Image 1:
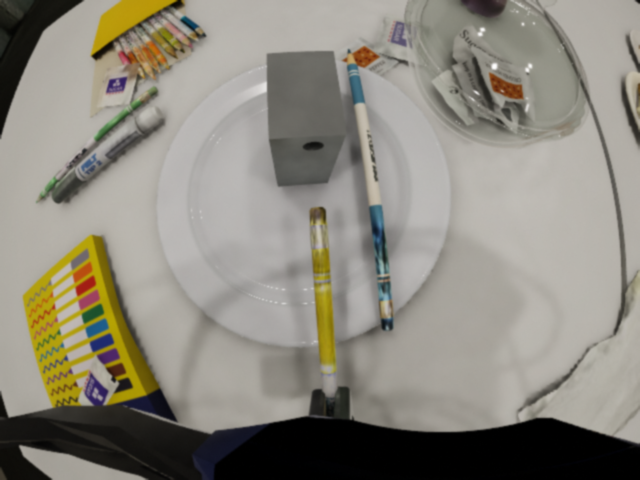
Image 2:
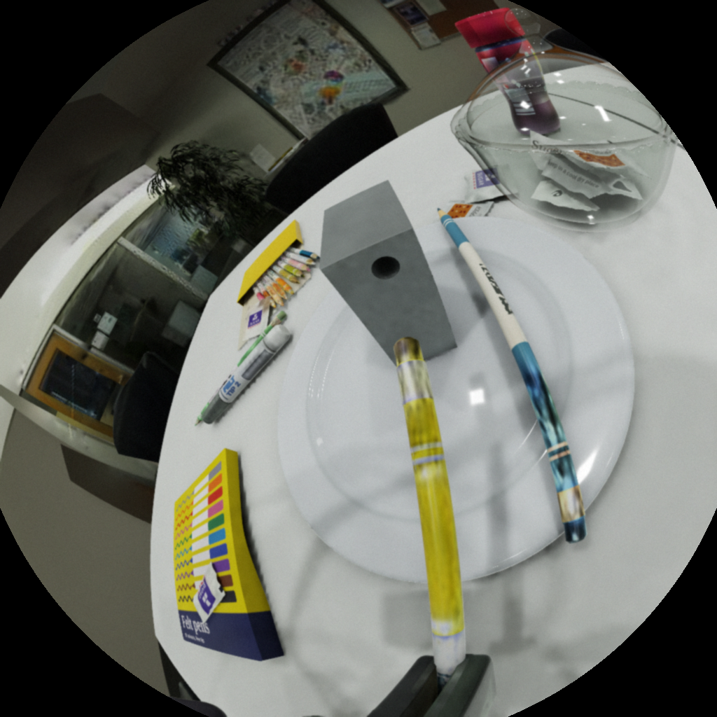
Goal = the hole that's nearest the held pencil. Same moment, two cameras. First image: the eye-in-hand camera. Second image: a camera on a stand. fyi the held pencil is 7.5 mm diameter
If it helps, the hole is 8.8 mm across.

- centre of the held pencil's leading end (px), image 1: [317, 207]
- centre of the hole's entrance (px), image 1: [313, 146]
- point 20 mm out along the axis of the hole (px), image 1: [317, 191]
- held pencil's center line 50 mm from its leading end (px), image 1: [325, 325]
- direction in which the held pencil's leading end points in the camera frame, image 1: [-0.07, -1.00, -0.02]
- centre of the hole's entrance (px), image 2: [385, 268]
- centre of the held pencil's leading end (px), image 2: [405, 342]
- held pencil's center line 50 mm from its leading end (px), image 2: [440, 546]
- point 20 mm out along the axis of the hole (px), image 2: [396, 314]
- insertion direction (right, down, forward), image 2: [-0.06, -0.82, 0.57]
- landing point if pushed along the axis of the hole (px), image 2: [391, 280]
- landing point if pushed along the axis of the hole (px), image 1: [311, 151]

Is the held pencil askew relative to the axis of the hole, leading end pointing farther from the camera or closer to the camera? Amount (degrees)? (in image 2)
closer, 7°

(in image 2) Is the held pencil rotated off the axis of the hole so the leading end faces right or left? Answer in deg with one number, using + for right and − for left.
-1

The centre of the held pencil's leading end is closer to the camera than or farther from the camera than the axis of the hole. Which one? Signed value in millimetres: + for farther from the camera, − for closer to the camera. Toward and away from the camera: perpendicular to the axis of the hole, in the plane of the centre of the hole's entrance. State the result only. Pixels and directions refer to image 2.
5

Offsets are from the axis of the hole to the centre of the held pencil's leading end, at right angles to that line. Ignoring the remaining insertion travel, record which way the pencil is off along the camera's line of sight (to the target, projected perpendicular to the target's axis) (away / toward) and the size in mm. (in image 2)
Away, 5 mm

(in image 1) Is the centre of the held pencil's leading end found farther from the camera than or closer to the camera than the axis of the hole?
farther
